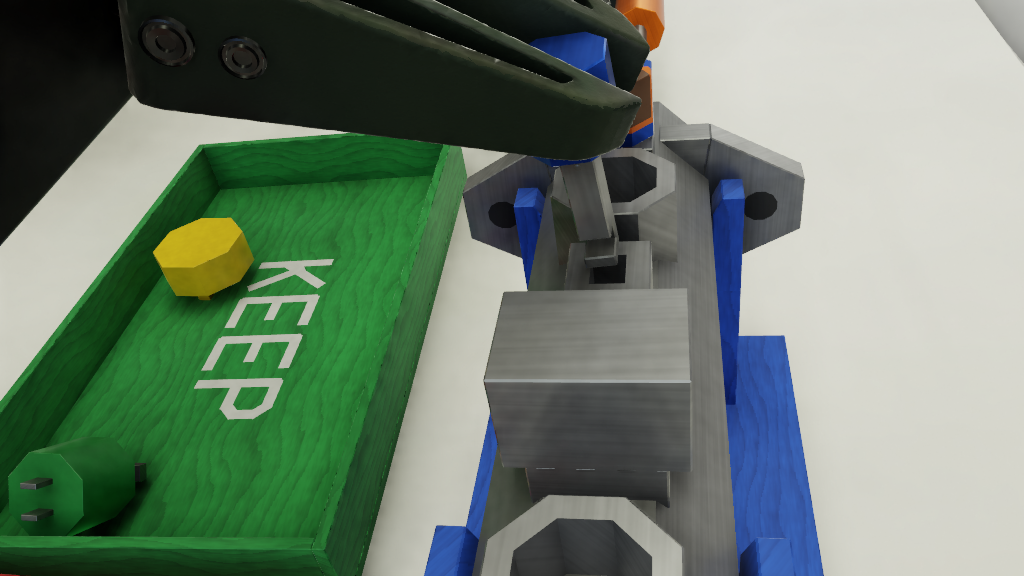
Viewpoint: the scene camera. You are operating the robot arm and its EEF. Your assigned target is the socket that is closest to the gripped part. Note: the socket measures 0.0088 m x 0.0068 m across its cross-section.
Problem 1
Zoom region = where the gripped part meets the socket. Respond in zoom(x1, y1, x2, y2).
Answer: zoom(470, 130, 700, 360)
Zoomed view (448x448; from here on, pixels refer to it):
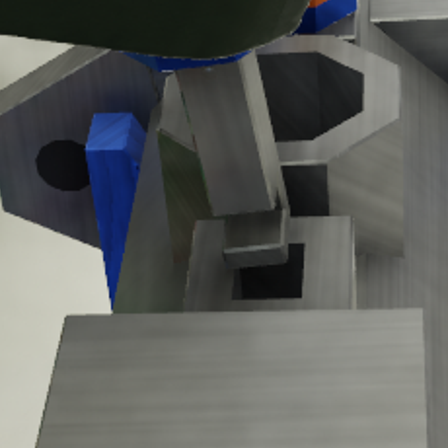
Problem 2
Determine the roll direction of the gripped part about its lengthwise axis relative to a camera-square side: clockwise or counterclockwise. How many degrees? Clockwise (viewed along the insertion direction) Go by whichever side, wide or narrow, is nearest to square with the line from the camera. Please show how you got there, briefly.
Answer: Across its bottom, its midline runs from [228, 244] to [289, 237]
Square to the camera, that would run from [229, 248] to [288, 233]
So it's rolled about 12° clockwise
So: clockwise, 12 degrees
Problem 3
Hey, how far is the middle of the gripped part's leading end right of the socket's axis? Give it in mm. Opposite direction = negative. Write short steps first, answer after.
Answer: Bottom at [258, 240], socket at [268, 271]
Gap along the axis ≈ 1.3 mm
Pushed straight in, it lands at [259, 251]
Its miss has a component of 7.3 px left
Scale that way ≈ 10.26 px/mm
Offset = 7.3 / 10.26 = 0.7 mm
So: -0.7
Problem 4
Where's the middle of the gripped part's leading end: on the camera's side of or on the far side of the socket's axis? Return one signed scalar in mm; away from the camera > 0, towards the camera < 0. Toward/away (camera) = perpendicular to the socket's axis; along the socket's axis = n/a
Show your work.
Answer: Bottom at [258, 240], socket at [268, 271]
Gap along the axis ≈ 1.3 mm
Pushed straight in, it lands at [259, 251]
Its miss has a component of 20.1 px away from the camera
Scale that way ≈ 6.22 px/mm
Offset = 20.1 / 6.22 = 3.2 mm
So: 3.2
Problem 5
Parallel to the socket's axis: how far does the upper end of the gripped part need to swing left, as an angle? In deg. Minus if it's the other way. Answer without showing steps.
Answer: -6
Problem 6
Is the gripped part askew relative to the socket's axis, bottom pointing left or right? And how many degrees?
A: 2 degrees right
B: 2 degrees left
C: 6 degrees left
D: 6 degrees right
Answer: D
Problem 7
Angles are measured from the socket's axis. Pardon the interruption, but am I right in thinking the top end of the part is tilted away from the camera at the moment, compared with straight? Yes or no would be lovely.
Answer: No
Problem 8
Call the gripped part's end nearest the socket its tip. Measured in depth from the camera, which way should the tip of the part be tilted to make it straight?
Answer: Toward the camera
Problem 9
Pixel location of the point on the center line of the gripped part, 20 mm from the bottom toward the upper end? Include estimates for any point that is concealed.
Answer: [219, 75]
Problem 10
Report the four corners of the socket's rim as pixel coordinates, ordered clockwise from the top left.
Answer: [236, 244], [305, 242], [302, 298], [230, 300]
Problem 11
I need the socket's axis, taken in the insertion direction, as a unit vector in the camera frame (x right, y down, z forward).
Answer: [0.14, 0.77, 0.62]
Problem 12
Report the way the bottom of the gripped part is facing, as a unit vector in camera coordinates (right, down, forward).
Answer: [0.25, 0.72, 0.65]
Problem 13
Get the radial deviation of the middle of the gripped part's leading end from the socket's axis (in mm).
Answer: 3.3 mm
